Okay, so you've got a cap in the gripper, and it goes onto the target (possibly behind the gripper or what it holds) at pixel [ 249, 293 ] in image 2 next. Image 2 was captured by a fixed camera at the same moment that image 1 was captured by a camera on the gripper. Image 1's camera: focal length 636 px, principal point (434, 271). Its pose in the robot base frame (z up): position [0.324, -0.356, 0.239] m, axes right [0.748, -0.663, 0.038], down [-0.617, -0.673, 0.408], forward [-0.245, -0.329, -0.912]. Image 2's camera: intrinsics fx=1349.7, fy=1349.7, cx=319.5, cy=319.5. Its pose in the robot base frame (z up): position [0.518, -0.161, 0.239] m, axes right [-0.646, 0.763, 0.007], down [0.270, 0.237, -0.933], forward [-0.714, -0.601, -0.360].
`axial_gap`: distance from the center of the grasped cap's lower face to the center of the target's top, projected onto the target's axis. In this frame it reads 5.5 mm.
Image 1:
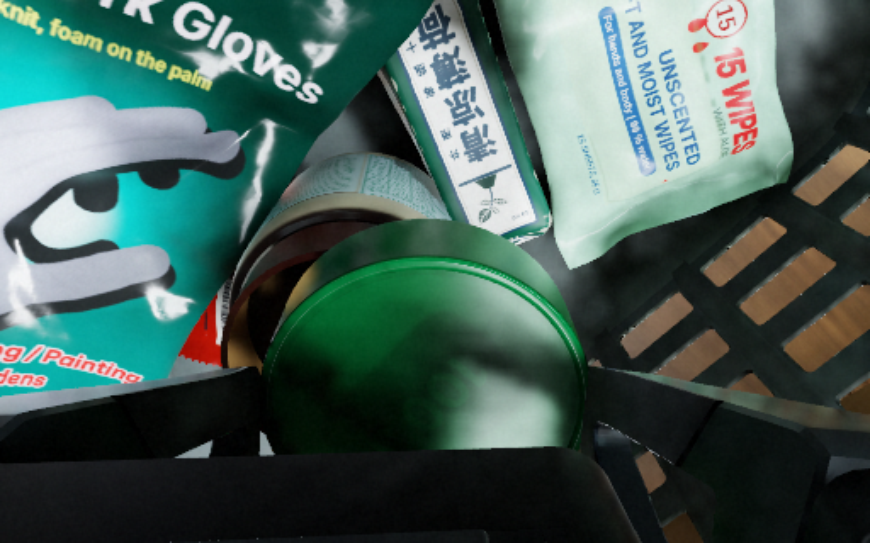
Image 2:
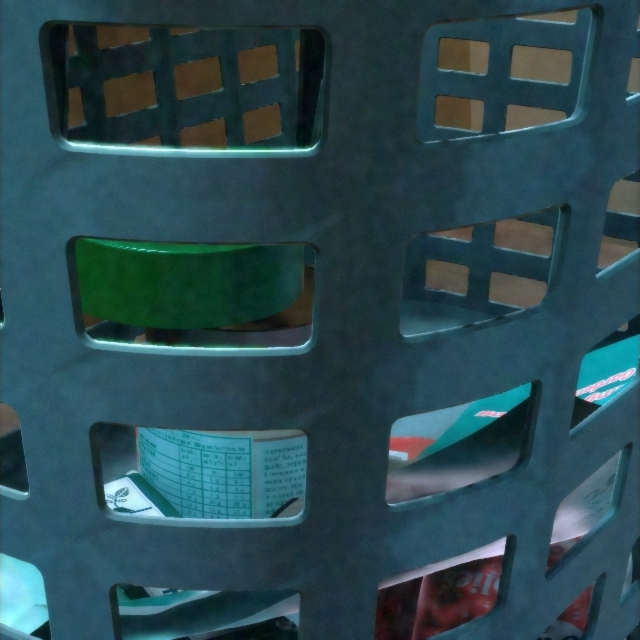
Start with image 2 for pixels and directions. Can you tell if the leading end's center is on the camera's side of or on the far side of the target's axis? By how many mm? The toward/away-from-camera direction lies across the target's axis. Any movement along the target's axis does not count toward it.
6 mm to the camera's side

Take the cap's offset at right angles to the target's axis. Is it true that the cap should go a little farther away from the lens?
Yes

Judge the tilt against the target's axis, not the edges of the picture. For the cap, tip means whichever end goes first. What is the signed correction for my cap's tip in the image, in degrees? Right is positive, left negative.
2°

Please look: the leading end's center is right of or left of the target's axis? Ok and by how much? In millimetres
19 mm left

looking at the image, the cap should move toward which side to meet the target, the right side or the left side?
the right side
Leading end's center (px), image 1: (426, 357)
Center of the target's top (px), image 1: (346, 363)
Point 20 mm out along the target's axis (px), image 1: (337, 415)
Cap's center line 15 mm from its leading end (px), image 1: (426, 395)
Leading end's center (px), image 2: (182, 283)
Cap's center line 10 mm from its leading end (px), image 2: (182, 249)
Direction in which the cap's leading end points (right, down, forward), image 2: [-0.04, 0.93, 0.37]
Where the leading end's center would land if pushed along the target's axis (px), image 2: (182, 302)
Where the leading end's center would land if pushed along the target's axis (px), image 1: (425, 345)

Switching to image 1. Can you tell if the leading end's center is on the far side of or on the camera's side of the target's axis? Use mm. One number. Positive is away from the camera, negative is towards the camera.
-6
